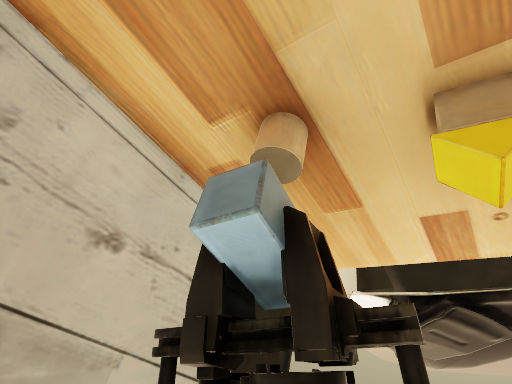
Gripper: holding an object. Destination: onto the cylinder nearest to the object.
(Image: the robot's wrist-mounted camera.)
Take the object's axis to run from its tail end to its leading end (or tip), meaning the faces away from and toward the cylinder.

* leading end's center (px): (268, 216)
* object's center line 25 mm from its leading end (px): (261, 262)
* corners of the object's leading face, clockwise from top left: (207, 176), (266, 155), (321, 250), (269, 260)
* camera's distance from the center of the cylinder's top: 15.9 cm
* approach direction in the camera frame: [0.21, -0.76, 0.61]
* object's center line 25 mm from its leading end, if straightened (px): (256, 266)
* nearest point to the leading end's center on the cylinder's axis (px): (262, 218)
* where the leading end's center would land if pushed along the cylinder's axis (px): (280, 164)
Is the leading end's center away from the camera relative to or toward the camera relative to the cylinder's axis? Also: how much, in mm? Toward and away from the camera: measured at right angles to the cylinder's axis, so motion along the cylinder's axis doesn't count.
toward, 2 mm
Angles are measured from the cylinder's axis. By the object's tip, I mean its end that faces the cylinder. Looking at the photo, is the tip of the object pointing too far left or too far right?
It's pointing too far left.
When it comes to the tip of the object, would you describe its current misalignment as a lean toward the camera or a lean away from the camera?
Away
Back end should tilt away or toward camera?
away
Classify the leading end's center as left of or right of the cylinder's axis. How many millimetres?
right, 2 mm
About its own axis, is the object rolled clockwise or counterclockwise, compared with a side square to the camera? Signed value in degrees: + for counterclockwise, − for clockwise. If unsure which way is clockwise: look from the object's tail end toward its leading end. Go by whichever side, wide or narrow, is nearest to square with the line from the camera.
32
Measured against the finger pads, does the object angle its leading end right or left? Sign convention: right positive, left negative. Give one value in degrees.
0
